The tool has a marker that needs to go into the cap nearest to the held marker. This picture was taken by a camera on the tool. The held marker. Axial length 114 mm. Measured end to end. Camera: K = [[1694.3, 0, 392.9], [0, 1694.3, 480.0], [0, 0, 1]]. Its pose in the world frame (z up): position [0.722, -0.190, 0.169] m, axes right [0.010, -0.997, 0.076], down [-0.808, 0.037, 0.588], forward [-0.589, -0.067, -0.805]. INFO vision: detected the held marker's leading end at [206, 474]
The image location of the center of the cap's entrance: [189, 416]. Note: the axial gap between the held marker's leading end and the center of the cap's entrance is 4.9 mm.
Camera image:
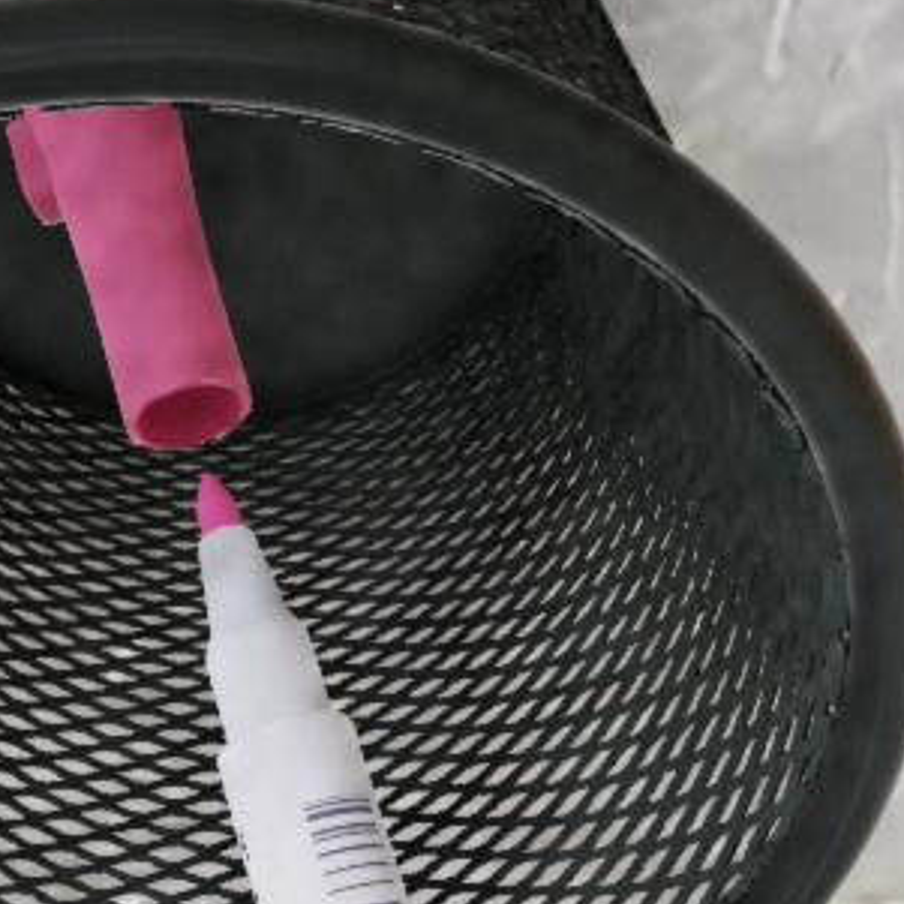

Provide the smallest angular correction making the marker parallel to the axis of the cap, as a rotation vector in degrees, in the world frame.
[0, 0, 0]
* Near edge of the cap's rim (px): [182, 388]

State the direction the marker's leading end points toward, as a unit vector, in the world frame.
[0.43, 0.24, -0.87]

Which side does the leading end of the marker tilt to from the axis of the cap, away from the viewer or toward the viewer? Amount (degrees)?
0°
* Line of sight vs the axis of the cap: 60°

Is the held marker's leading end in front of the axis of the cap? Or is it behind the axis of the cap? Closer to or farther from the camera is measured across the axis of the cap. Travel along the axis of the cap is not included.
Behind

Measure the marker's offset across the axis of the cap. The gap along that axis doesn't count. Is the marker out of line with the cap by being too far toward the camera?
No
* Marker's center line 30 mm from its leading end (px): [305, 812]
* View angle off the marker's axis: 62°
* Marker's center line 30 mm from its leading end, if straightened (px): [303, 812]
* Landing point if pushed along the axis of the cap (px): [192, 425]
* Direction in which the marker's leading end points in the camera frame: [-0.30, -0.85, 0.43]

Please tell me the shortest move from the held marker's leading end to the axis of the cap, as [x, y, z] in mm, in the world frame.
[1.4, 0.1, 0.7]
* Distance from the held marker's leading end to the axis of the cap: 0.2 cm
